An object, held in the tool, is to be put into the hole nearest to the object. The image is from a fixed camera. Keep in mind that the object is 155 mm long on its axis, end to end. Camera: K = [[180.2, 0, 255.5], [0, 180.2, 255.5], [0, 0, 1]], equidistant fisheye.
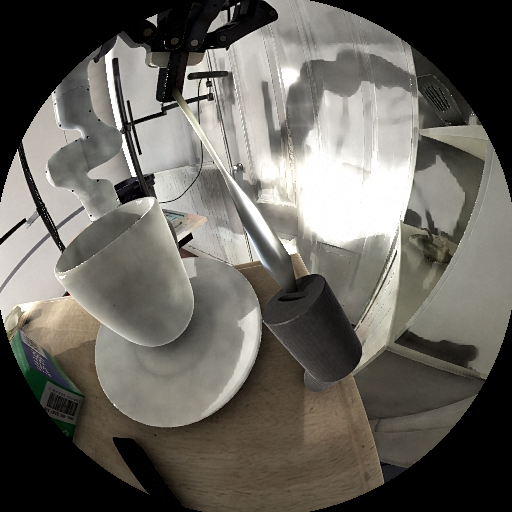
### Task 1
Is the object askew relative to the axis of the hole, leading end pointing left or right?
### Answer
Left

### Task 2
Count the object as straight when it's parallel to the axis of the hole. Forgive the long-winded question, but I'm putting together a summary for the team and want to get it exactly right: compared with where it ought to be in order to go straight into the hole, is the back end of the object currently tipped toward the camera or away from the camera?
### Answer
Away

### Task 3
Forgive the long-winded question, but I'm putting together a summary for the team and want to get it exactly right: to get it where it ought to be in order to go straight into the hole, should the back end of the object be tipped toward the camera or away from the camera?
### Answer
Toward

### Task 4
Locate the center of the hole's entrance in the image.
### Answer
[292, 297]

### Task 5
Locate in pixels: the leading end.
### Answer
[292, 292]

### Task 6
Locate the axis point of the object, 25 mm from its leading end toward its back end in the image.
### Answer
[265, 243]

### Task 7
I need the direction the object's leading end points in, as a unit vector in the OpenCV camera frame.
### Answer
[0.49, 0.87, 0.06]

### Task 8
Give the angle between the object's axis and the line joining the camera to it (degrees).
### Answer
71

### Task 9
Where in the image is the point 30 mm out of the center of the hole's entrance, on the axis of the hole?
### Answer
[252, 242]

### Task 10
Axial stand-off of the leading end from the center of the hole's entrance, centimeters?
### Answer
0.14 cm

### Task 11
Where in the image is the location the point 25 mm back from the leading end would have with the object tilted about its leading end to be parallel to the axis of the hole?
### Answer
[259, 247]
